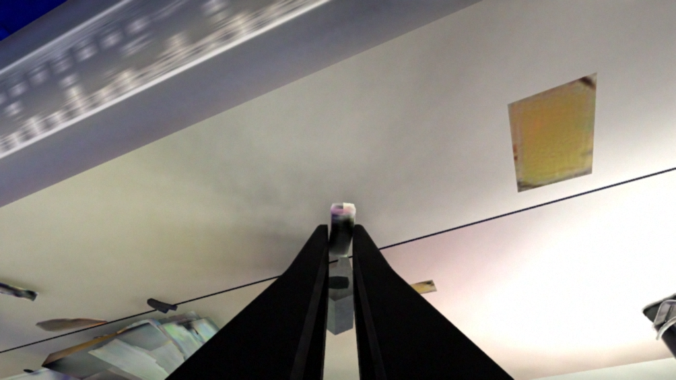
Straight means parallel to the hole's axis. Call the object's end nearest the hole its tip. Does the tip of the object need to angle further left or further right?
Further right

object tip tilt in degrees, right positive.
-3

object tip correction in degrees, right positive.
3

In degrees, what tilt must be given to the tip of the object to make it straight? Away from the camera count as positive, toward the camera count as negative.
-9°

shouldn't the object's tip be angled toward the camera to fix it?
yes

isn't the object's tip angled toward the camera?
no

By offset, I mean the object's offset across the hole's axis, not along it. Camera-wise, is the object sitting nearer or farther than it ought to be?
farther

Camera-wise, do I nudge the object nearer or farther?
nearer
